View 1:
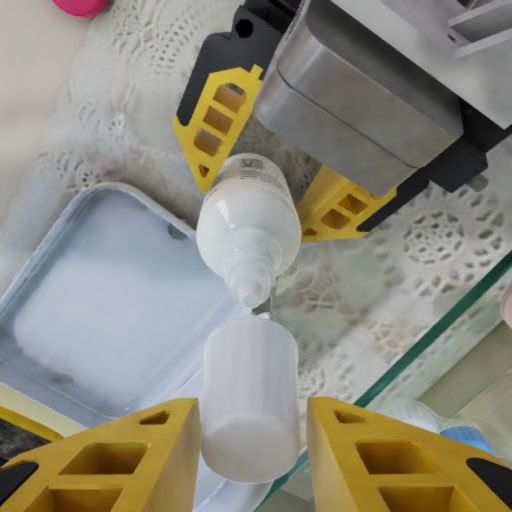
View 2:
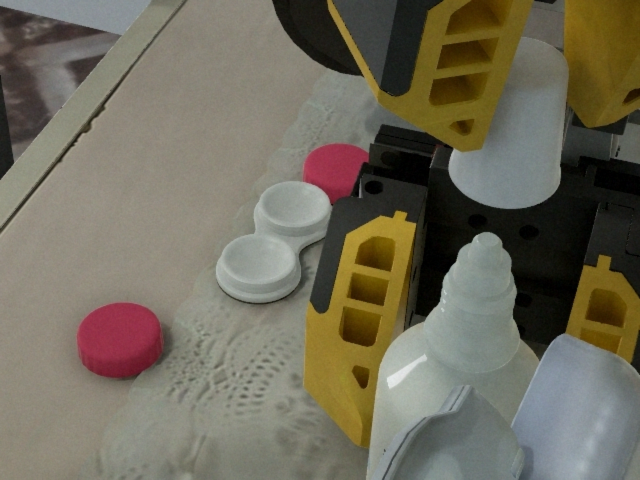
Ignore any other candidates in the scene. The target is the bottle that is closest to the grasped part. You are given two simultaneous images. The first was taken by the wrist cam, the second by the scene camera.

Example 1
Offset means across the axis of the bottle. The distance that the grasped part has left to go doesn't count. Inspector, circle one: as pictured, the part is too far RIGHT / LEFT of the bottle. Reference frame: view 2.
Right
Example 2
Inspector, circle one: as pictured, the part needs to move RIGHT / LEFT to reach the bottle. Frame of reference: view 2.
Left
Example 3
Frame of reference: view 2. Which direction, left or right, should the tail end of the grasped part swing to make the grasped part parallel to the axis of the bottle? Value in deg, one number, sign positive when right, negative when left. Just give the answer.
0
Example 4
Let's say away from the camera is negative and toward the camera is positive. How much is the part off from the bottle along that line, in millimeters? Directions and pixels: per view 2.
+2.6 mm
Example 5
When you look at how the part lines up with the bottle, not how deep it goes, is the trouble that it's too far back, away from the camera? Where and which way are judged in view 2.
No
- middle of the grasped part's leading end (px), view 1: [251, 354]
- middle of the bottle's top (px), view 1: [250, 301]
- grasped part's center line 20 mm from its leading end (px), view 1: [250, 413]
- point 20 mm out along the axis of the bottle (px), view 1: [251, 340]
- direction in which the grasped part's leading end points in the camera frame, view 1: [-0.01, -0.43, 0.90]
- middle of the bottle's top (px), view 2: [488, 239]
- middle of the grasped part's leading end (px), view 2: [504, 173]
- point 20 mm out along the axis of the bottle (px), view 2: [498, 172]
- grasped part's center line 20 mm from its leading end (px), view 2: [514, 100]
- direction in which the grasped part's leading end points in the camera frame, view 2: [-0.03, 0.74, 0.67]
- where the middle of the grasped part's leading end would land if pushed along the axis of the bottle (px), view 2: [492, 247]
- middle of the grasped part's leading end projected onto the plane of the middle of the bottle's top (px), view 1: [250, 309]
